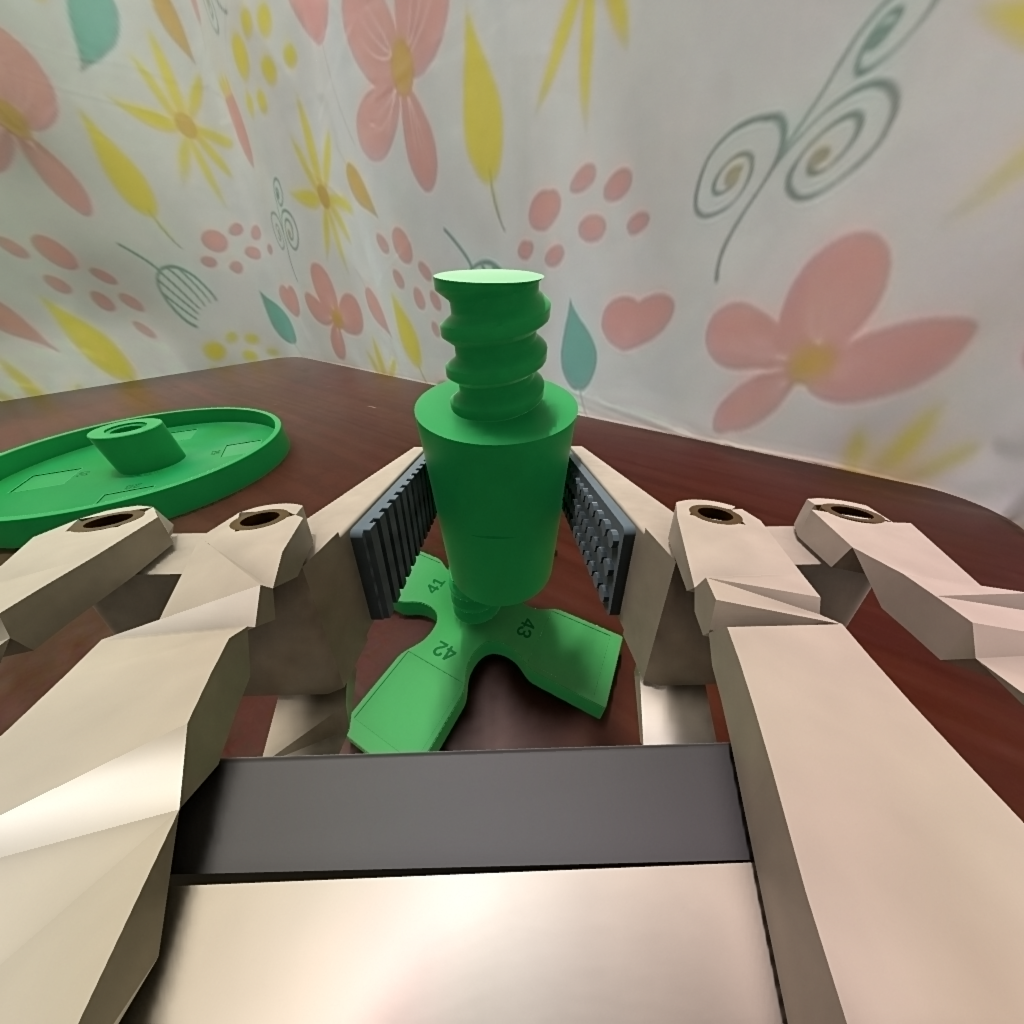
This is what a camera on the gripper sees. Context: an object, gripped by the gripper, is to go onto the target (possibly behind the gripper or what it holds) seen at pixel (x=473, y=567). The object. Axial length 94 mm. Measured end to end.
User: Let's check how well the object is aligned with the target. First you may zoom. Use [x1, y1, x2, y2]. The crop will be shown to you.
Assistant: [350, 310, 690, 650]
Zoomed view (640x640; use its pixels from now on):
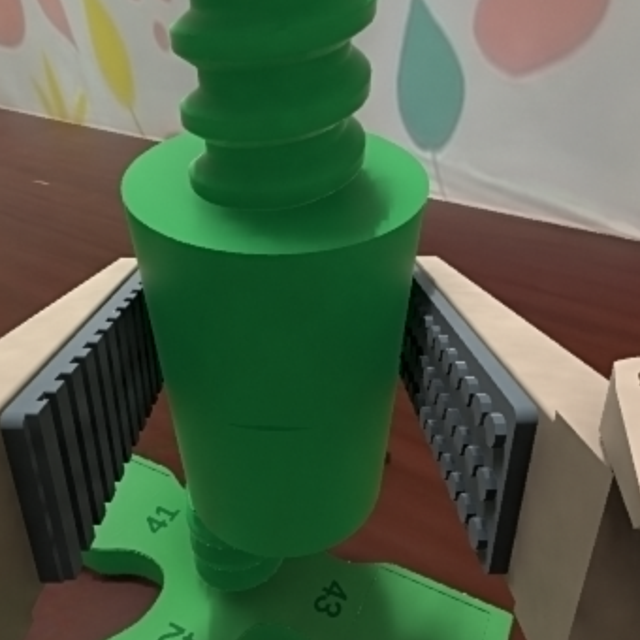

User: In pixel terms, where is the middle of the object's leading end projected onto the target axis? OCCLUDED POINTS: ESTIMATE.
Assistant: [230, 463]

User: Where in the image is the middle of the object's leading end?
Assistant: [284, 470]

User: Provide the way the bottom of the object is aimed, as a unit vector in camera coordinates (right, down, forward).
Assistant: [-0.01, 0.72, 0.69]

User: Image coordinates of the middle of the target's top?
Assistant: [232, 484]

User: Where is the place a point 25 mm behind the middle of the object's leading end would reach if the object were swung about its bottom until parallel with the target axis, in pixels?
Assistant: [283, 379]

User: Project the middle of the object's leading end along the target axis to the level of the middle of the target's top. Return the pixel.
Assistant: [285, 492]

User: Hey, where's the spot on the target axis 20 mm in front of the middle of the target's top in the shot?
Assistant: [225, 419]

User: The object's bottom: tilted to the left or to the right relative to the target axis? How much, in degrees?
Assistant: Right, 1°

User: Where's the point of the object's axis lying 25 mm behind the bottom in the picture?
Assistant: [282, 389]

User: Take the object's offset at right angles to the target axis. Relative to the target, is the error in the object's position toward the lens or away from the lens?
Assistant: Toward the lens

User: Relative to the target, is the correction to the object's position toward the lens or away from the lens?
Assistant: Away from the lens

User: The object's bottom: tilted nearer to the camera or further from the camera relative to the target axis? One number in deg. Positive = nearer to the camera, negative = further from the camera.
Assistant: -6
